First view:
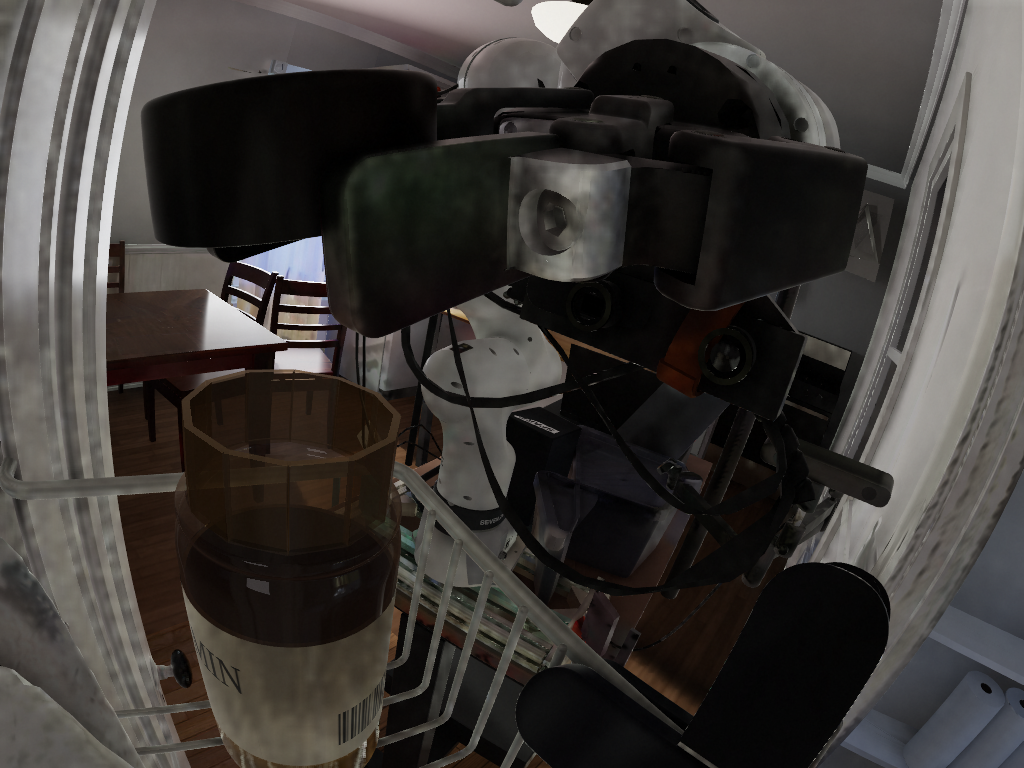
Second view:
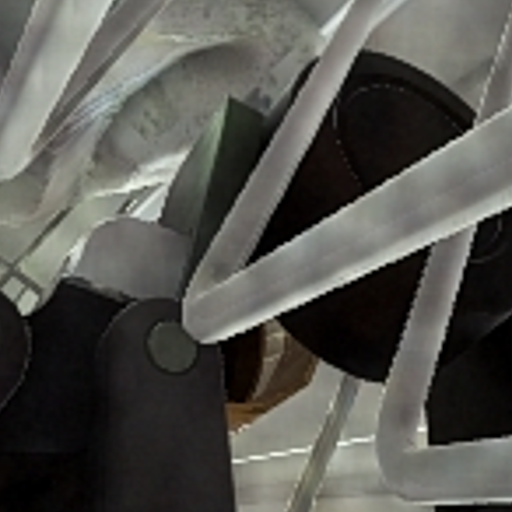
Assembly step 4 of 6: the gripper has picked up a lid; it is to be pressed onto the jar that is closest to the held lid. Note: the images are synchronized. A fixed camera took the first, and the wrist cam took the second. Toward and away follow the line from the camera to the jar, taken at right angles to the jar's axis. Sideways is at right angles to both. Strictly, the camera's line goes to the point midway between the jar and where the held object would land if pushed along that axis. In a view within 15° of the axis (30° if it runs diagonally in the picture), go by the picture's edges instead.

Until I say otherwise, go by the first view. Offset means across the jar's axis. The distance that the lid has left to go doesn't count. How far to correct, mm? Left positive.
-3.3 mm

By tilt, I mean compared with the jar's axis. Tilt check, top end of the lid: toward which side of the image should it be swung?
Right

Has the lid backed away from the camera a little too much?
Yes

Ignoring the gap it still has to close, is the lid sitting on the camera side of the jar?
No

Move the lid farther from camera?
No

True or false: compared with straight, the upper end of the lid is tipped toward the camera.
True

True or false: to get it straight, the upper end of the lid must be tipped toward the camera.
False

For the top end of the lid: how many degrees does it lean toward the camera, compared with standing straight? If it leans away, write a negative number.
+8°
